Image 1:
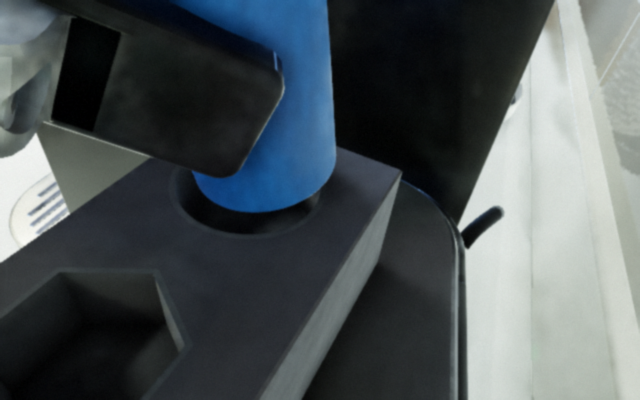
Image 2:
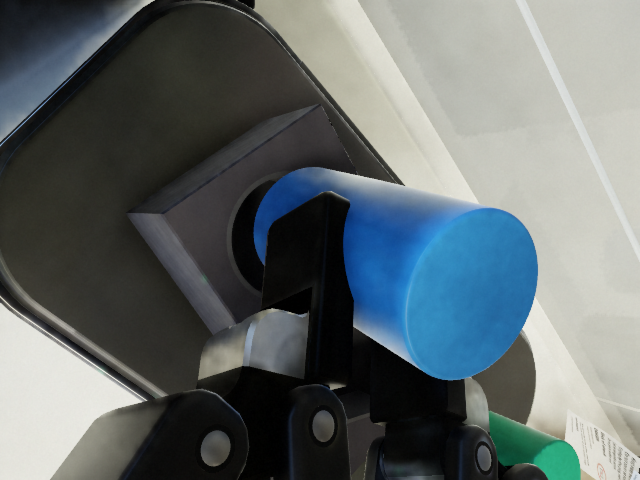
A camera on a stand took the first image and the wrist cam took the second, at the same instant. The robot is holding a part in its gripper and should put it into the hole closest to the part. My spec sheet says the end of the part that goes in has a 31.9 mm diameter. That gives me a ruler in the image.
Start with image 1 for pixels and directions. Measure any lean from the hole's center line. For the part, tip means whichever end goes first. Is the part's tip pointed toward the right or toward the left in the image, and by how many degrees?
Toward the right, 11°
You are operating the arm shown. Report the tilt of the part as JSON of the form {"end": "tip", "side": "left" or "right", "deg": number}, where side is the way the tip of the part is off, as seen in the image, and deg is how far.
{"end": "tip", "side": "right", "deg": 11}
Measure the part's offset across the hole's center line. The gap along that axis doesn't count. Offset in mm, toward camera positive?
0.7 mm
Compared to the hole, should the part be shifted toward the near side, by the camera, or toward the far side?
Toward the far side, 0.7 mm.
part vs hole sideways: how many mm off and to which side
3.8 mm, right
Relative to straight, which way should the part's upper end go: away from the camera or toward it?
Its upper end should go away from the camera.
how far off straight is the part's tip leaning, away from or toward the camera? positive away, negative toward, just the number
+3°
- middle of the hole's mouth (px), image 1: [249, 181]
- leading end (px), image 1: [266, 161]
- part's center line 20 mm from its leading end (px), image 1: [246, 82]
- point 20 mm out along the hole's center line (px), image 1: [247, 106]
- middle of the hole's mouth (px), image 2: [289, 237]
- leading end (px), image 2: [308, 225]
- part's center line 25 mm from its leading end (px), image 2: [361, 249]
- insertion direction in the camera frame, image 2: [-0.53, -0.05, 0.85]
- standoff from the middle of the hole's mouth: 6.4 mm
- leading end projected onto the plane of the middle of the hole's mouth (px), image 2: [296, 225]
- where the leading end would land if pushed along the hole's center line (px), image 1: [265, 183]
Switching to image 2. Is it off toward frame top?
Yes
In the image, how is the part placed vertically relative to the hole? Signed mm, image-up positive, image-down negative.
+3.4 mm
